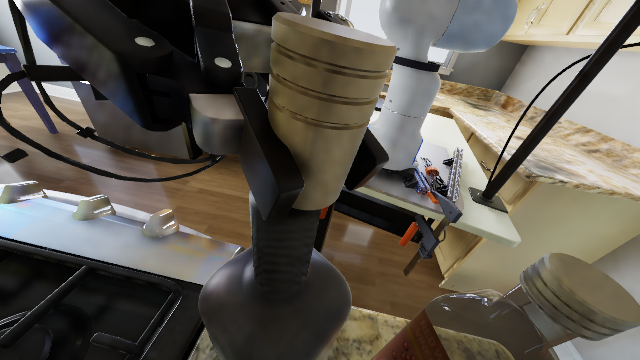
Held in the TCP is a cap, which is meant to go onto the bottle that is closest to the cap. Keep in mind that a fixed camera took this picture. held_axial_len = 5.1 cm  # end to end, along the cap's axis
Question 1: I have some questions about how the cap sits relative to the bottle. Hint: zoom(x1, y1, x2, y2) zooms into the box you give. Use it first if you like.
zoom(150, 0, 470, 320)
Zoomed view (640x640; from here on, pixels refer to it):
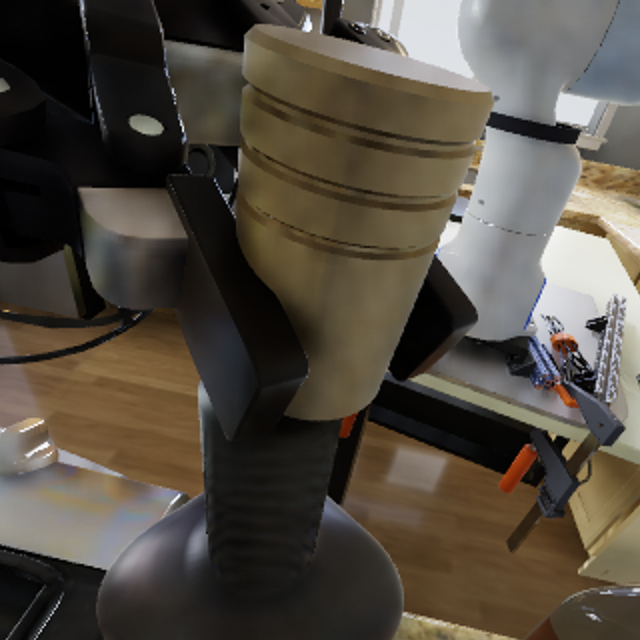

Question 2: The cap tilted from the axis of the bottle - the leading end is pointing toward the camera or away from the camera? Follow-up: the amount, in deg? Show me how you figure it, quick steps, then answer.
If it were straight, the cap would be seen about 53° from end-on
It's seen about 49° from end-on
Its back end leans 53 - 49 = 4° toward the camera, so its leading end points away from the camera
So: 4° away

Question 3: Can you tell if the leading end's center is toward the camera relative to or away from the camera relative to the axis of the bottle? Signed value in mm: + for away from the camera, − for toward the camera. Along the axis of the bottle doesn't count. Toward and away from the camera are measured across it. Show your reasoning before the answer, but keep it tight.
Leading end at [308, 363], bottle at [275, 388]
Gap along the axis ≈ 4.1 mm
Pushed straight on, it lands at [306, 378]
Its miss has a component of 12.5 px away from the camera
Scale that way ≈ 3.19 px/mm
Offset = 12.5 / 3.19 = 3.9 mm
So: 3.9

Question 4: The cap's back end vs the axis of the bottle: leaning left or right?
right

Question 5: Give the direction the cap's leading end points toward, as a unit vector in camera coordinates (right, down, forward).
[-0.21, 0.74, 0.64]

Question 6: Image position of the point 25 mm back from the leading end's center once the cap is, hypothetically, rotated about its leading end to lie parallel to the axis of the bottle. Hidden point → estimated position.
[324, 243]

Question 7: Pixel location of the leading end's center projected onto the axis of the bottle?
[276, 372]

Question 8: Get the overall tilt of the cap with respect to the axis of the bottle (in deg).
6
